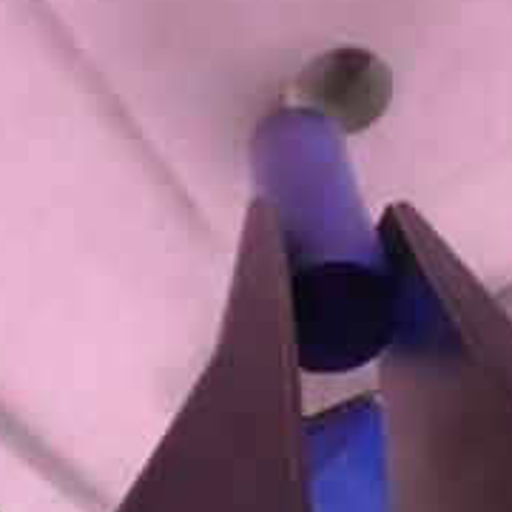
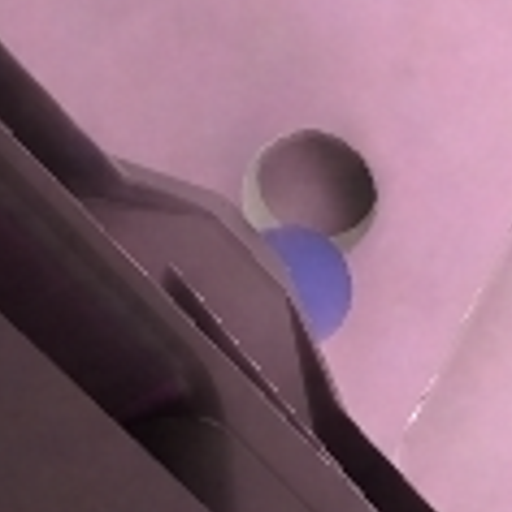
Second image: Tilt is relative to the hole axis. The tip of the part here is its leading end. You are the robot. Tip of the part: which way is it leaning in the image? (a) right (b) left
a

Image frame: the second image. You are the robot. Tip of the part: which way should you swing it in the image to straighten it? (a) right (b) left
b

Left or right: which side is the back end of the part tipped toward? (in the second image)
Left

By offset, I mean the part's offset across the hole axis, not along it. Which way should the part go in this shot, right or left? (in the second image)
It should go right.

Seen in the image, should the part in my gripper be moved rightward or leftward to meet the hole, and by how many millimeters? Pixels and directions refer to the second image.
Rightward, 1.5 mm

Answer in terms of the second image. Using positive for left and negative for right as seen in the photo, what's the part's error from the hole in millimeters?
+1.5 mm

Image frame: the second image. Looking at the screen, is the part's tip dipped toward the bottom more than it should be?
Yes

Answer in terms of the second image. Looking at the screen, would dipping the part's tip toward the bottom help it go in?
No

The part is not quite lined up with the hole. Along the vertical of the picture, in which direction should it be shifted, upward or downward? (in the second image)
Upward
